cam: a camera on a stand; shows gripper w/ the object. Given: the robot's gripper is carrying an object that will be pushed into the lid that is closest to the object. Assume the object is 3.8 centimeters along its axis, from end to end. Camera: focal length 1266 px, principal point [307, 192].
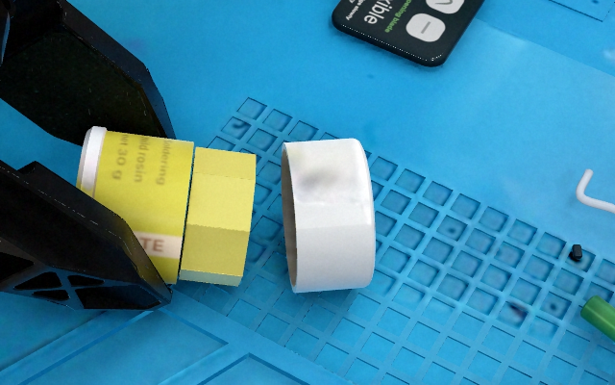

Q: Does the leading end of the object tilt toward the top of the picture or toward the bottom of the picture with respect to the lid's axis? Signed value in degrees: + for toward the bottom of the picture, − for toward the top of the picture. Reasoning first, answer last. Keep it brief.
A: Leading end at [247, 220]
30 mm back along its center line: [115, 204]
If it were straight, that would be at [115, 230]
The difference has a component of 25.9 px toward the top of the picture
At about 4.42 px/mm, that's 25.9 / 4.42 = 5.9 mm
Its back end leans asin(5.9 / 30) = 11° that way, so its leading end points toward the bottom of the picture
Answer: 11

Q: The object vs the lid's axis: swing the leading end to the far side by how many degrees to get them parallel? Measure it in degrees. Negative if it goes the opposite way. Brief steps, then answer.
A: If it were straight, the object would be seen about 87° from end-on
It's seen about 87° from end-on
Its back end leans 87 - 87 = 0°
Answer: 0

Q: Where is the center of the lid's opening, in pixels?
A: [288, 217]

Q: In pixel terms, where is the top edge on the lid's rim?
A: [283, 148]

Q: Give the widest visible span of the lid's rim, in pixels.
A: 139

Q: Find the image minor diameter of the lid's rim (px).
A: 12

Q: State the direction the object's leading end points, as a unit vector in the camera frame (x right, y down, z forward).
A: [0.99, 0.13, 0.10]

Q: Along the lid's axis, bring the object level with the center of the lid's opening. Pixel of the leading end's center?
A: [288, 217]

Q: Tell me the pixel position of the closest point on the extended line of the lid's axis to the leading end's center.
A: [247, 221]
